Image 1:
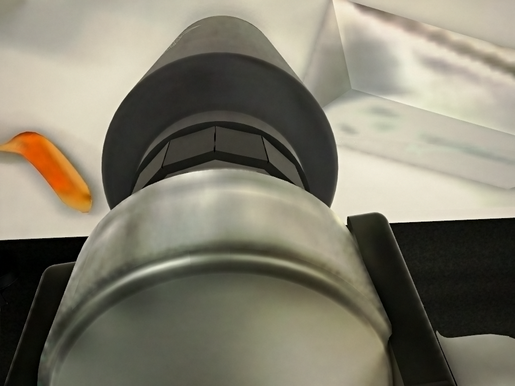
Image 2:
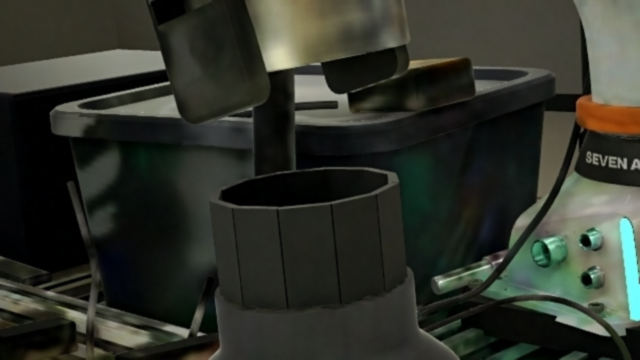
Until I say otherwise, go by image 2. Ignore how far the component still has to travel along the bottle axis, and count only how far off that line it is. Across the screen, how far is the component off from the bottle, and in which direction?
2 mm to the right

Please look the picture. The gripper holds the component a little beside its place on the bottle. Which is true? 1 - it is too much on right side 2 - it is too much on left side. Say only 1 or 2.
1

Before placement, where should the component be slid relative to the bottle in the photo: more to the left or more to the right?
It should be slid more to the left.

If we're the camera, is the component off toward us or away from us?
toward us

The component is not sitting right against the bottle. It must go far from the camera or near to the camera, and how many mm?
Far from the camera, by 3 mm.

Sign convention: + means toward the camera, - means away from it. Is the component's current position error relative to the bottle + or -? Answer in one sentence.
The error is +.

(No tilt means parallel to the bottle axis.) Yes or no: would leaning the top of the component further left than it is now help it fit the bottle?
no

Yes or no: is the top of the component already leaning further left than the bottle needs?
yes

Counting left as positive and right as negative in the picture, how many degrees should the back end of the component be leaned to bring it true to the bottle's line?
-5°

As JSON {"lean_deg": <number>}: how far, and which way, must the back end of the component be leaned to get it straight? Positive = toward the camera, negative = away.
{"lean_deg": 4}

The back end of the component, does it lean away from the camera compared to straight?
Yes
